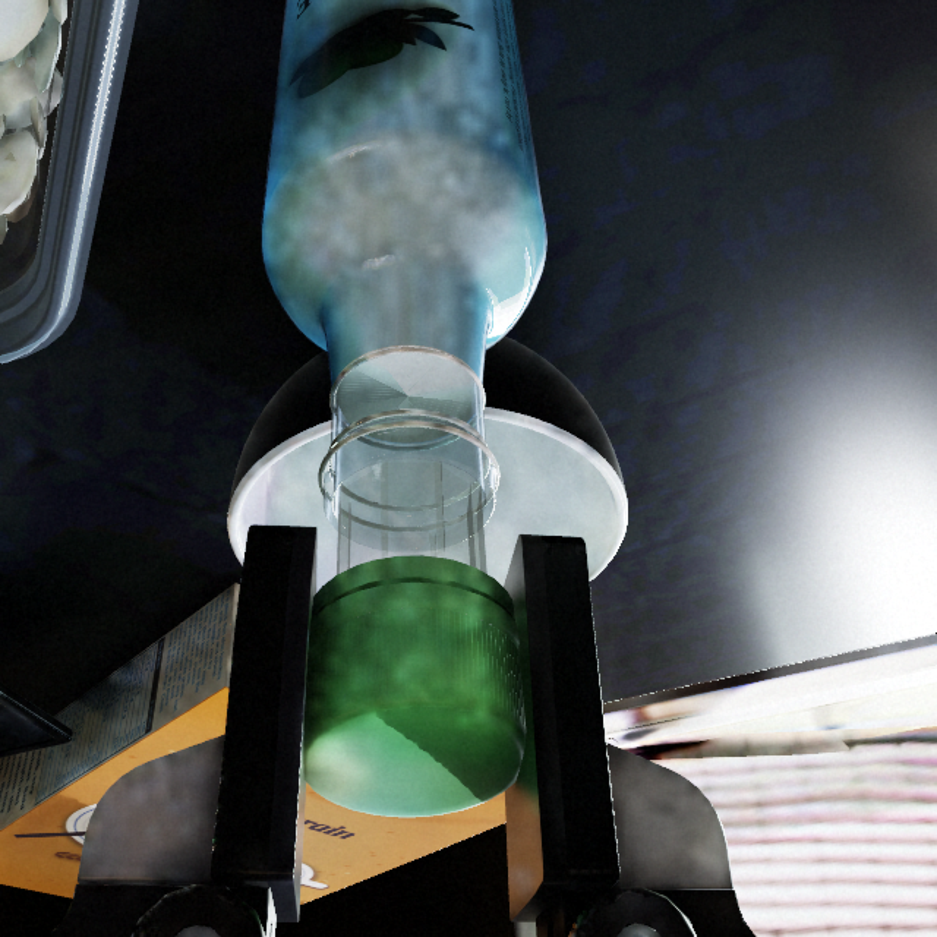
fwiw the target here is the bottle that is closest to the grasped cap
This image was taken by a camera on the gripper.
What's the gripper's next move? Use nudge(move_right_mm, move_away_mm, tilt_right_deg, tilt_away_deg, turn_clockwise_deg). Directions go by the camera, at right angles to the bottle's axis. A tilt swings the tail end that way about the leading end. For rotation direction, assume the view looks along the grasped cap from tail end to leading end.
nudge(0.1, 9.4, 0, 8, 0)
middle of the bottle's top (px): (411, 590)
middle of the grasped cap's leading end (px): (411, 622)
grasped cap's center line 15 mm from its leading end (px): (413, 735)
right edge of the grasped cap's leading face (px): (517, 620)
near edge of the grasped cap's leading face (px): (410, 553)
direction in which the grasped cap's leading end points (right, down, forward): [-0.05, -0.70, 0.71]
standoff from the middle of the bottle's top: 10 mm
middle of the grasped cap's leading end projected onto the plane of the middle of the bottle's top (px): (410, 552)
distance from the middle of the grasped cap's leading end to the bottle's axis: 9 mm
